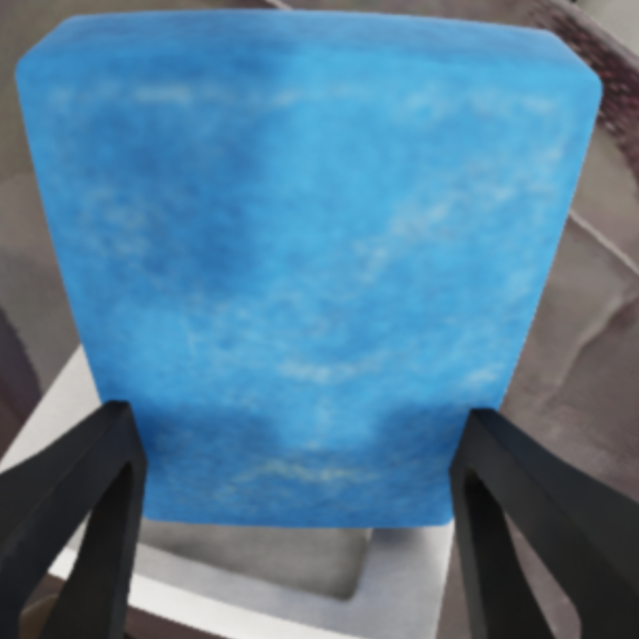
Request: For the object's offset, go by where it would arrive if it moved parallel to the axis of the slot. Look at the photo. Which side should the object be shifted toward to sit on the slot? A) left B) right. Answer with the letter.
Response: A
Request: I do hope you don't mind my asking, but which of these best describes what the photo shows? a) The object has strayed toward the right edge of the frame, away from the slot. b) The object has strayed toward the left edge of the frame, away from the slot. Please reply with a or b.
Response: a
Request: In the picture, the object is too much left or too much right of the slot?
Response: Too much right
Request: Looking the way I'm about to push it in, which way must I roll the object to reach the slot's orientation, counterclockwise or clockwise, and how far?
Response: Clockwise, 15.1°.
